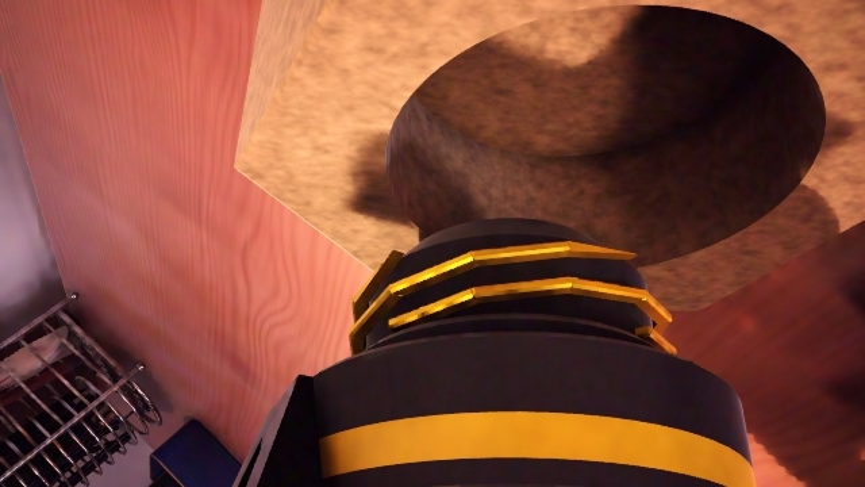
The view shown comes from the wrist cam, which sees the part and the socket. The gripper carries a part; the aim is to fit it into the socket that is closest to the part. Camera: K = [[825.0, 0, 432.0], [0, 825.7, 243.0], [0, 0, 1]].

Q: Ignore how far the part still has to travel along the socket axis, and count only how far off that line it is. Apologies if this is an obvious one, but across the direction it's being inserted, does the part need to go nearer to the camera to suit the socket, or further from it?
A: nearer
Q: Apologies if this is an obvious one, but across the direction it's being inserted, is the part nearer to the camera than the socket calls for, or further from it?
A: further
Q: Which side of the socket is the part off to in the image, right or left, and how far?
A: Left, 12.4 mm
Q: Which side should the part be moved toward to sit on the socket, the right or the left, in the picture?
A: right
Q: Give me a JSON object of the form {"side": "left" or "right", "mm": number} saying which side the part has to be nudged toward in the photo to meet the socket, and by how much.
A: {"side": "right", "mm": 12.4}
